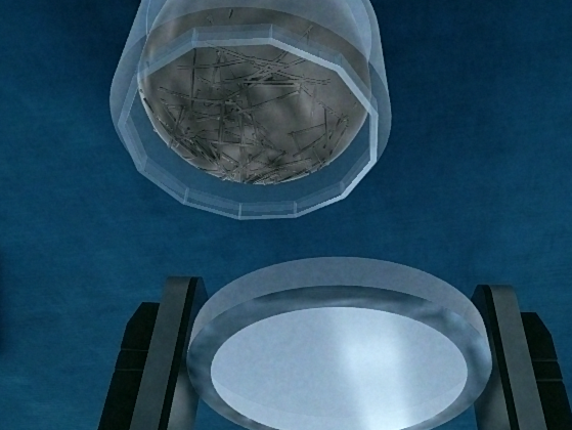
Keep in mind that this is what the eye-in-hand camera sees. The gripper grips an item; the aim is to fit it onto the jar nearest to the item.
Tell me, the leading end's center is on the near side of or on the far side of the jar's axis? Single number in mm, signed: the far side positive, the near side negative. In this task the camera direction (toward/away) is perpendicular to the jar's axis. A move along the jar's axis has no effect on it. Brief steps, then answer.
Leading end at (338, 350), jar at (252, 144)
Gap along the axis ≈ 35.0 mm
Pushed straight on, it lands at (334, 218)
Its miss has a component of 72.0 px to the far side
Scale that way ≈ 2.77 px/mm
Offset = 72.0 / 2.77 = 26.0 mm
So: +26.0
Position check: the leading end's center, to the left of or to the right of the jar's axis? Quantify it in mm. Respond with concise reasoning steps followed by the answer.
Leading end at (338, 350), jar at (252, 144)
Gap along the axis ≈ 35.0 mm
Pushed straight on, it lands at (334, 218)
Its miss has a component of 83.3 px right
Scale that way ≈ 4.3 px/mm
Offset = 83.3 / 4.3 = 19.4 mm
So: right, 19.4 mm
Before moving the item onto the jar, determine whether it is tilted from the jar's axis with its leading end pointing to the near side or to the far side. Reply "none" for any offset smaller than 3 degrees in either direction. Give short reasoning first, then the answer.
Leading end at (338, 350)
10 mm back along its center line: (338, 395)
If it were straight, that would be at (340, 398)
The difference has a component of 2.3 px to the near side
At about 1.83 px/mm, that's 2.3 / 1.83 = 1.3 mm
Its rear end leans asin(1.3 / 10) = 7° that way, so its leading end points to the far side
So: far side
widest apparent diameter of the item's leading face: 293 px
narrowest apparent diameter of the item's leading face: 161 px
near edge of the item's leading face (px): (351, 256)
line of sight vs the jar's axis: 46 degrees
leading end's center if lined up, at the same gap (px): (239, 287)
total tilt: 7 degrees
